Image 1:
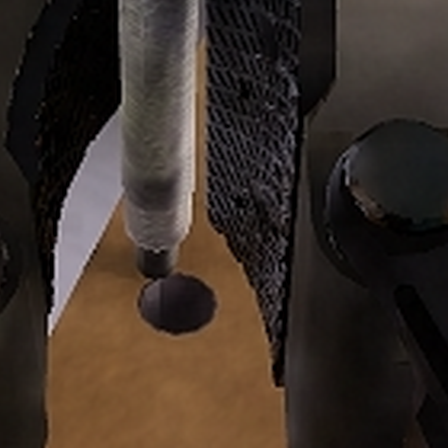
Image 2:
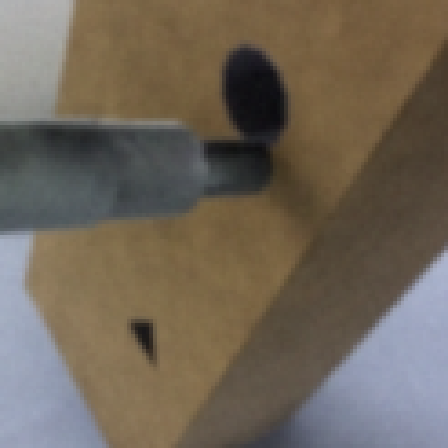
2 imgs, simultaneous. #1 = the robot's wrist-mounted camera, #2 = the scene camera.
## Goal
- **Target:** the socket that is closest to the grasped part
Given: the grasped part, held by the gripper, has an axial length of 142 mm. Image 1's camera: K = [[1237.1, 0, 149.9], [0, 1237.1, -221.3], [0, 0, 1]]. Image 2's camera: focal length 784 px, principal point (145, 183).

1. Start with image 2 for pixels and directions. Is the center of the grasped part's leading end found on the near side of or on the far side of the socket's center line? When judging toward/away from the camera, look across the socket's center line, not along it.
Far side

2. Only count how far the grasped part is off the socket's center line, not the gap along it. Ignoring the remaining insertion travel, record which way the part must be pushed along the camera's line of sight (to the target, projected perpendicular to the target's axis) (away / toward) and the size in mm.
Toward, 2 mm

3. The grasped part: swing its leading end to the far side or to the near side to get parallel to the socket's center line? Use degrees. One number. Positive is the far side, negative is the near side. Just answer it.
-11

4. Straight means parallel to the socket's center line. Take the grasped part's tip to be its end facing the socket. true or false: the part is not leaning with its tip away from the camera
false

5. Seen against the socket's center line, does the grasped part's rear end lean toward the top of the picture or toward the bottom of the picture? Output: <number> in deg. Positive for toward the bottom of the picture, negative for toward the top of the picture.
-13

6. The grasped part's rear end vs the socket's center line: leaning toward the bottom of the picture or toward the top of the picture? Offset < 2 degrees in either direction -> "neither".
Up

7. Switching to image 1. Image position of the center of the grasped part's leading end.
(155, 260)

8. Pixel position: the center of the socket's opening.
(177, 303)

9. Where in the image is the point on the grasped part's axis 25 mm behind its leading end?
(158, 159)

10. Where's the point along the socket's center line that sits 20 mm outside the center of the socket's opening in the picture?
(179, 188)

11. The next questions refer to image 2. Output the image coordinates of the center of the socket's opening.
(253, 97)

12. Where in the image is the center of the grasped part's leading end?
(252, 166)

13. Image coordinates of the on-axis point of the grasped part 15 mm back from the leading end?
(137, 170)

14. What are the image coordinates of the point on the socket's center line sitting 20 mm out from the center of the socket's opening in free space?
(84, 147)

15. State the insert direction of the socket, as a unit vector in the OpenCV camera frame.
[0.85, -0.28, 0.45]

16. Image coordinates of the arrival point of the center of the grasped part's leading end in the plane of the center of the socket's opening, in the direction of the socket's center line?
(263, 163)

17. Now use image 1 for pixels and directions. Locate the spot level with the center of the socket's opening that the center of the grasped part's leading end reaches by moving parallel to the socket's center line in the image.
(155, 268)
